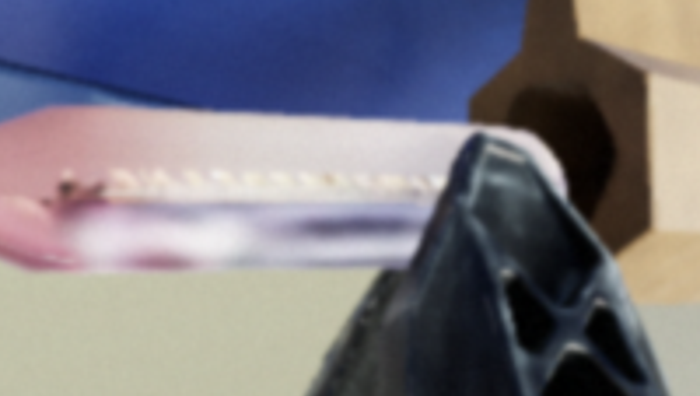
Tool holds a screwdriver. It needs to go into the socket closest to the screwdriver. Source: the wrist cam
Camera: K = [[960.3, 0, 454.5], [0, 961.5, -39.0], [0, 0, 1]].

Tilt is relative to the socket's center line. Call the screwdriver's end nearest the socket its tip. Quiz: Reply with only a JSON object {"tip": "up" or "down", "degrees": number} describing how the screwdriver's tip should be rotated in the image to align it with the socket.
{"tip": "down", "degrees": 3}

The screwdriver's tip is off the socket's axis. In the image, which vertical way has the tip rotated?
Up

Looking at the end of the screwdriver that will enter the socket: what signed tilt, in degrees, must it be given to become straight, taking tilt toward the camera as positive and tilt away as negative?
-8°

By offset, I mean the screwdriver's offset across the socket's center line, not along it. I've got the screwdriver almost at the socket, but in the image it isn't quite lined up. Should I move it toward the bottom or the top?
top

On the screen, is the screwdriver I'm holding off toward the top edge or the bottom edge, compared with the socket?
bottom

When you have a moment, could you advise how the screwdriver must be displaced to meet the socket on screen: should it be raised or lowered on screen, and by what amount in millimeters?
Raised, 5.3 mm
